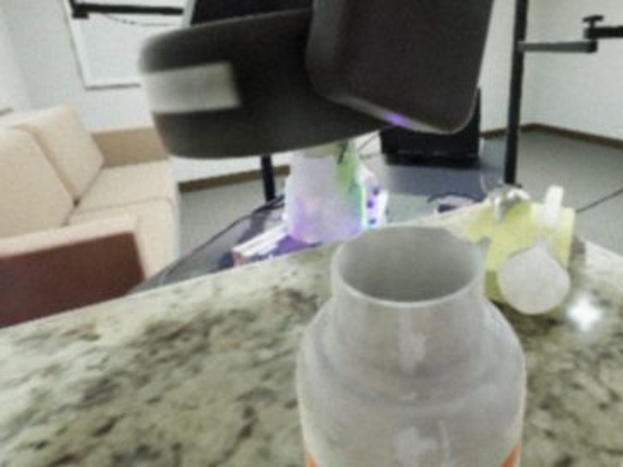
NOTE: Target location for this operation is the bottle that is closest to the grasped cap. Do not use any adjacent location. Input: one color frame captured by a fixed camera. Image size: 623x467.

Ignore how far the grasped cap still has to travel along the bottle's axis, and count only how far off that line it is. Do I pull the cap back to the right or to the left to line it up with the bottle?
right

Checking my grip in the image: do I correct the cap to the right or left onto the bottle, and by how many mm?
Right, 17 mm

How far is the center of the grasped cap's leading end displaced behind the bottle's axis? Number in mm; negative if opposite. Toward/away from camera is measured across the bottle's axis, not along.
-8

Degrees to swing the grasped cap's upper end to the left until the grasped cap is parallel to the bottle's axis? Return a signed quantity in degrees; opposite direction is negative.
-5.8

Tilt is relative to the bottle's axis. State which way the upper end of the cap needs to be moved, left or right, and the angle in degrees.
Right, 5.8 degrees

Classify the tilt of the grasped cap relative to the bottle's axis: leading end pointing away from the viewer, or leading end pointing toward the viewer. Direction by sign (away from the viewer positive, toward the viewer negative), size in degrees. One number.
0.4
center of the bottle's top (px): [406, 257]
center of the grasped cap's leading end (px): [302, 120]
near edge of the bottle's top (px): [419, 307]
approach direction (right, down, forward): [0.04, 0.95, 0.30]
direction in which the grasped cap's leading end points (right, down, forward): [0.14, 0.94, 0.31]
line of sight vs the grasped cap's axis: 80.4°
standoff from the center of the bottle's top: 31 mm
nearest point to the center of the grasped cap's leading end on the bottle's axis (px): [403, 106]
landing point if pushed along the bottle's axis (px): [319, 288]
